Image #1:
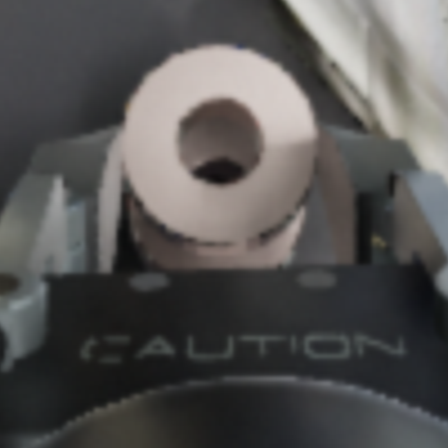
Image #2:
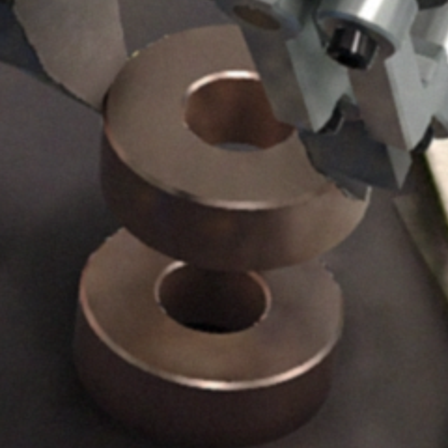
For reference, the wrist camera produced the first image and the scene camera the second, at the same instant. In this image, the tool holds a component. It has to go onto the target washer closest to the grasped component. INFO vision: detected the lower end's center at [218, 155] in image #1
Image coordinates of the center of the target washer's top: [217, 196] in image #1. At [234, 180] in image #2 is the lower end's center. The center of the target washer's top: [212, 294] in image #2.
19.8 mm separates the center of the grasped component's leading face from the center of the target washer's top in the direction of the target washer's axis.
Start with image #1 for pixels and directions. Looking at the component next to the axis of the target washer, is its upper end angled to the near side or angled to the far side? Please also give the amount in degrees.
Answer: 5 deg to the near side
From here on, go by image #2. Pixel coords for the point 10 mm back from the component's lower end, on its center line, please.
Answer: [238, 129]
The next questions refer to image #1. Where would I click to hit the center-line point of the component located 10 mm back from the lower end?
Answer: [219, 144]
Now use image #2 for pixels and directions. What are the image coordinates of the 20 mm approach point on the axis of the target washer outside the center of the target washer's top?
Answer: [228, 191]
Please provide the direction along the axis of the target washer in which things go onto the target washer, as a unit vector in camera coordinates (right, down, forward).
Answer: [-0.09, 0.77, 0.63]
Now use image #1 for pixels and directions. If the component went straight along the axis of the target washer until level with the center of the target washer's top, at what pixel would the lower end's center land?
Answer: [215, 182]
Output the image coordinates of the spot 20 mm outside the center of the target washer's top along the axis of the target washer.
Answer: [220, 170]
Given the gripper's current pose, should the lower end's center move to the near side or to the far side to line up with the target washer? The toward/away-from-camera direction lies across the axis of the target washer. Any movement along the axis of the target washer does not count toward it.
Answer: Near side
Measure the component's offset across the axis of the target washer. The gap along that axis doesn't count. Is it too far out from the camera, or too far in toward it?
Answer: Too far out from the camera, 3.1 mm.
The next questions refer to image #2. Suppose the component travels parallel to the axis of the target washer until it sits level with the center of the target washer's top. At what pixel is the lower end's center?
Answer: [219, 281]
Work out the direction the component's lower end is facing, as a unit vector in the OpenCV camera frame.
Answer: [-0.03, 0.74, 0.68]
